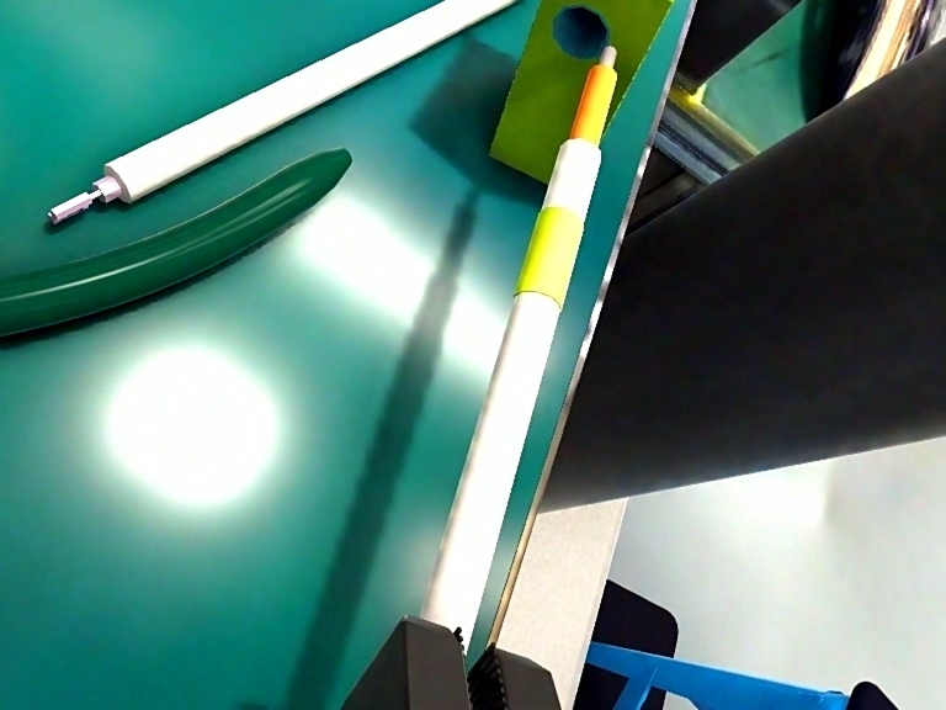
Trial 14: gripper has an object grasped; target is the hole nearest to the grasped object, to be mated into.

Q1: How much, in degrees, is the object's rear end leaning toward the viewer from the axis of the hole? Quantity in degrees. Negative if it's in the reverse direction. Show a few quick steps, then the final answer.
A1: If it were straight, the object would be seen about 39° from end-on
It's seen about 44° from end-on
Its rear end leans 44 - 39 = 5° away from the viewer, so its leading end points toward the viewer
Answer: -5
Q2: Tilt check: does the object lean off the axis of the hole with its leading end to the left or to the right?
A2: left
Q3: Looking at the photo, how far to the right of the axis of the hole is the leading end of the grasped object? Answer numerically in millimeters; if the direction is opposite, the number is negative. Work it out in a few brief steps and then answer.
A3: Leading end at x=610, y=50, hole at x=580, y=32
Gap along the axis ≈ 2.7 mm
Pushed straight in, it lands at x=614, y=42
Its miss has a component of 34.1 px to the right
Scale that way ≈ 5.14 px/mm
Offset = 34.1 / 5.14 = 6.6 mm
Answer: 6.6
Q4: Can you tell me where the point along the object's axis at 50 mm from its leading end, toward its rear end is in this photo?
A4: x=547, y=267
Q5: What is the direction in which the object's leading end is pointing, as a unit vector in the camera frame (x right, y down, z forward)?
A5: [0.28, -0.88, 0.39]
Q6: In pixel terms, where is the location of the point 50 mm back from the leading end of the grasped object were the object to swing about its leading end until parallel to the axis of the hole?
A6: x=513, y=236
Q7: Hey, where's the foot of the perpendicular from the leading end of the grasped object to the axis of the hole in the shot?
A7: x=576, y=41
